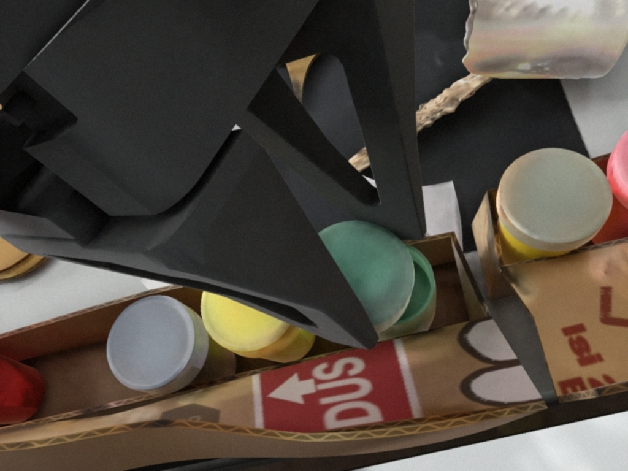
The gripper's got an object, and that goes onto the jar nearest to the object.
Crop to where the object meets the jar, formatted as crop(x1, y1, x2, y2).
crop(230, 150, 490, 410)
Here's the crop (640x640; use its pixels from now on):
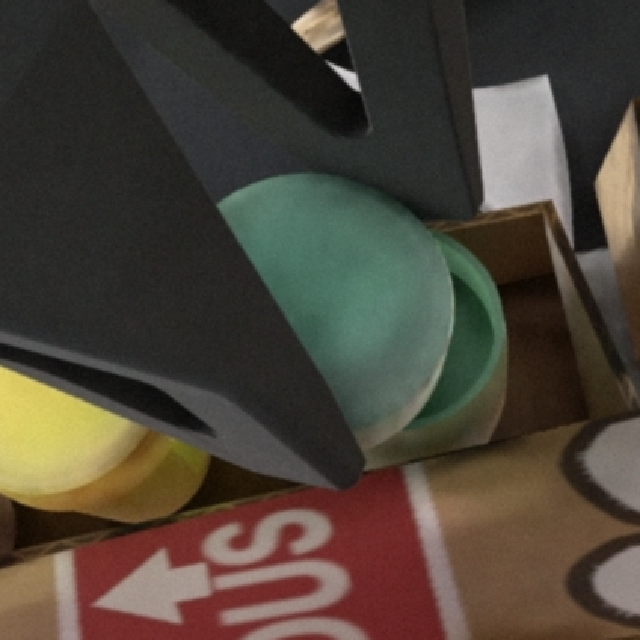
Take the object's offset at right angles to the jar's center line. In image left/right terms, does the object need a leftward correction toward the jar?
No
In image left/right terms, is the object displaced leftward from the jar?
Yes
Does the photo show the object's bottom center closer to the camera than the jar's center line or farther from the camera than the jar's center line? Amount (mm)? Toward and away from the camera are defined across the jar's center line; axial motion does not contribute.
0.0 mm
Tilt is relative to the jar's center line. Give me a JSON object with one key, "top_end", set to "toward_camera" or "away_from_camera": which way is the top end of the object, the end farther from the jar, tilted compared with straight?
{"top_end": "away_from_camera"}
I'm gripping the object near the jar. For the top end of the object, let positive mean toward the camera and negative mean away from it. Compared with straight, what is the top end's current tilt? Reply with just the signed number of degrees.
-3
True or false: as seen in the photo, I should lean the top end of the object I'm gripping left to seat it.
True
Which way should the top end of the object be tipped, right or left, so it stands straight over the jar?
It should be tipped left.
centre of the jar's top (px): [393, 324]
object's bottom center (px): [308, 328]
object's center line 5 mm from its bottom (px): [308, 311]
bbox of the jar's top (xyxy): [287, 223, 503, 430]
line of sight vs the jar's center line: 17°
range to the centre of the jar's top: 16.3 cm
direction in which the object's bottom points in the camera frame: [0.06, 0.45, 0.89]
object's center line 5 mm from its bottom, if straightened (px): [302, 315]
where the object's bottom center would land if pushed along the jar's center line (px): [317, 348]
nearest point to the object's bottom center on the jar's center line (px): [388, 302]
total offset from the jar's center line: 9.3 mm
